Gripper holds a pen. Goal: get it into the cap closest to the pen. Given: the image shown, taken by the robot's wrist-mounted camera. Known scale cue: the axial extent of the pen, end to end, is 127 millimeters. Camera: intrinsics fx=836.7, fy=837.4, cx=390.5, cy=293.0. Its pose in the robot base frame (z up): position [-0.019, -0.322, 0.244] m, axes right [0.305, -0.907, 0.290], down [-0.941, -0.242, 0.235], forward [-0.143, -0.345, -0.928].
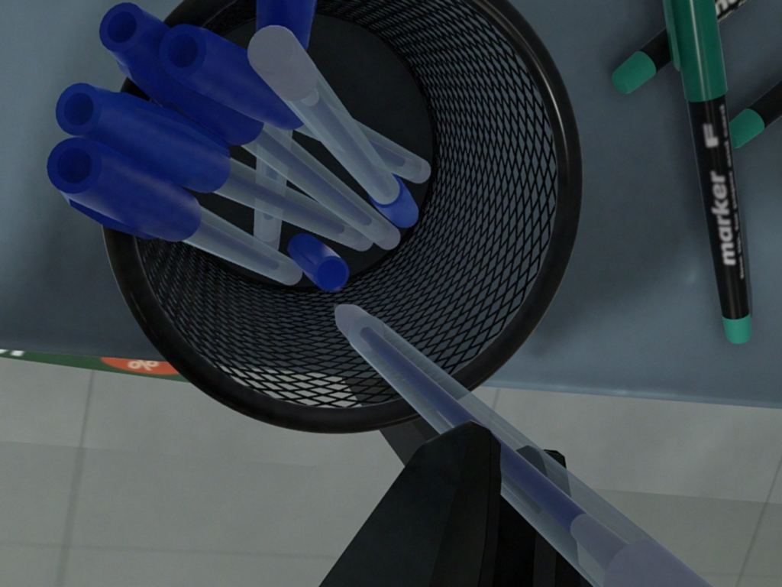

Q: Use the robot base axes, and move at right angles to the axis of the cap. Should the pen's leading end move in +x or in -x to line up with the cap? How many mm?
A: +x, 3 mm
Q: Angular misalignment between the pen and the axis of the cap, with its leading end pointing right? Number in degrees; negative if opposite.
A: -1
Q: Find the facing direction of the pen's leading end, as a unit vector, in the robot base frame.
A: [-0.03, 0.02, -1.00]
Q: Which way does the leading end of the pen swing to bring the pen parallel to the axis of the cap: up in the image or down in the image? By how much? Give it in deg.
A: Up, 1°
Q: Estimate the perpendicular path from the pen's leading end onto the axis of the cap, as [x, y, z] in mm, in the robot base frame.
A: [2.7, -4.7, 0.0]
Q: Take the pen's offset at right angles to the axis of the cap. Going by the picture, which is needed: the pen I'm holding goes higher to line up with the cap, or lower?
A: higher
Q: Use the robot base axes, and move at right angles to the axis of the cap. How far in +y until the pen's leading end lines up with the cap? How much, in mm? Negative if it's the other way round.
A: -5
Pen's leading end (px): x=334, y=305
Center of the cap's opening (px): x=331, y=273
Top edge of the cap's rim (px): x=331, y=259
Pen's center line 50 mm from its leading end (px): x=410, y=372
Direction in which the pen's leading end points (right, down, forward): [-0.31, -0.21, 0.93]
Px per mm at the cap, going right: 3.9
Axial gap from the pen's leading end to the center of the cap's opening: 26 mm
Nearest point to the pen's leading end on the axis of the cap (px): x=357, y=298
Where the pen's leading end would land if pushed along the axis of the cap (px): x=311, y=279
